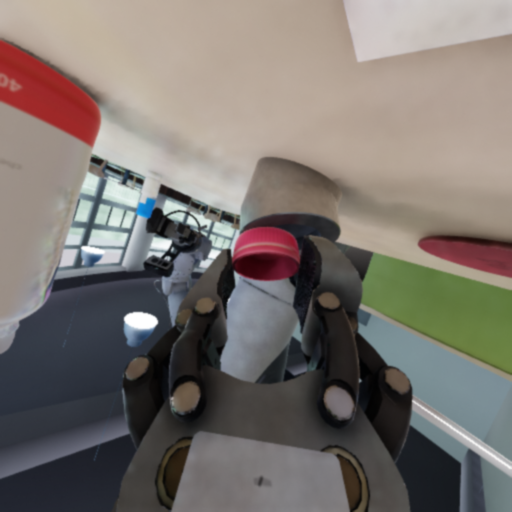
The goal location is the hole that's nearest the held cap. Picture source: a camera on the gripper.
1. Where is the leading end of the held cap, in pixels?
[266, 243]
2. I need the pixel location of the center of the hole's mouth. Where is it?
[288, 239]
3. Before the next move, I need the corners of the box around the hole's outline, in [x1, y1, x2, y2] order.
[257, 224, 320, 251]
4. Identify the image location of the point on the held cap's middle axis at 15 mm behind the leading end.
[265, 264]
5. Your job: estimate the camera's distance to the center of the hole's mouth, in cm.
14.3 cm
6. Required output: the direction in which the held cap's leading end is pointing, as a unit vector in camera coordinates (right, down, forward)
[0.04, -0.88, 0.48]
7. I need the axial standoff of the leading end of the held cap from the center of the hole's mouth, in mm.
4.8 mm
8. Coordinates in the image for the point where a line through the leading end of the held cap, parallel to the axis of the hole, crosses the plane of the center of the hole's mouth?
[266, 237]
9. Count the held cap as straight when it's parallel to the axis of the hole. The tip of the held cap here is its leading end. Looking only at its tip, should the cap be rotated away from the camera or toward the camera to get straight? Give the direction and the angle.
Toward the camera, 8°
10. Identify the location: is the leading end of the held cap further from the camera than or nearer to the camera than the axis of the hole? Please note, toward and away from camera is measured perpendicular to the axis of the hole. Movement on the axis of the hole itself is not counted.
nearer
